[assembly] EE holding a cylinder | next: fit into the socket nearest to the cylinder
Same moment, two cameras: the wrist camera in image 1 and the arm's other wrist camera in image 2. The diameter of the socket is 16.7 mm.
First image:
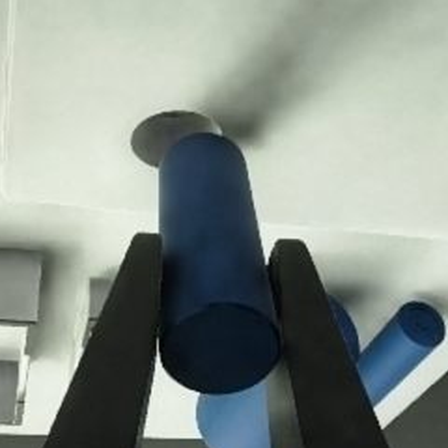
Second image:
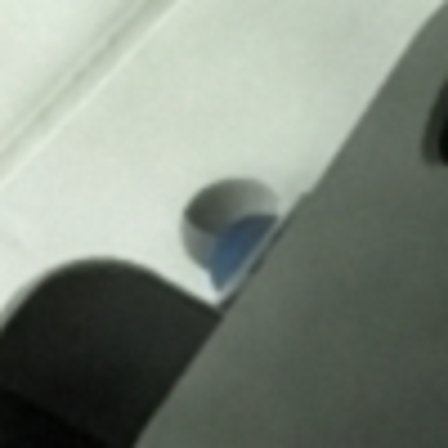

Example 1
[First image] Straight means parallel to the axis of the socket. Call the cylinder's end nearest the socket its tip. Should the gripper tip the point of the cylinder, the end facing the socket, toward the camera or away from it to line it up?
Toward the camera
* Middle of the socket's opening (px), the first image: [176, 142]
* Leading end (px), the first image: [202, 170]
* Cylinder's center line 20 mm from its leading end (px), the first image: [208, 230]
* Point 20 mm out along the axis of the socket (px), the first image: [180, 231]
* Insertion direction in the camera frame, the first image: [-0.06, -0.81, 0.59]
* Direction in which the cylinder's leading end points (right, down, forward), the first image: [-0.05, -0.52, 0.85]
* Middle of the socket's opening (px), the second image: [236, 228]
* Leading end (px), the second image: [261, 266]
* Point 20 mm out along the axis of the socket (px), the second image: [249, 292]
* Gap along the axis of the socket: 6 mm
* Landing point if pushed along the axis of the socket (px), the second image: [257, 248]
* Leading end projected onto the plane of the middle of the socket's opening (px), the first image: [201, 146]

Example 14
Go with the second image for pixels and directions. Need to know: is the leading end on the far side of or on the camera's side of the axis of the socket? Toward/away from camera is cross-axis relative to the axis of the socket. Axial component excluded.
Far side

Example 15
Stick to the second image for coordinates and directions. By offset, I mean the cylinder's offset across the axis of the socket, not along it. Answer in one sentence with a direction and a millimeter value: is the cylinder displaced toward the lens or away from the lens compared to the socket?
It is displaced 4 mm away from the lens.
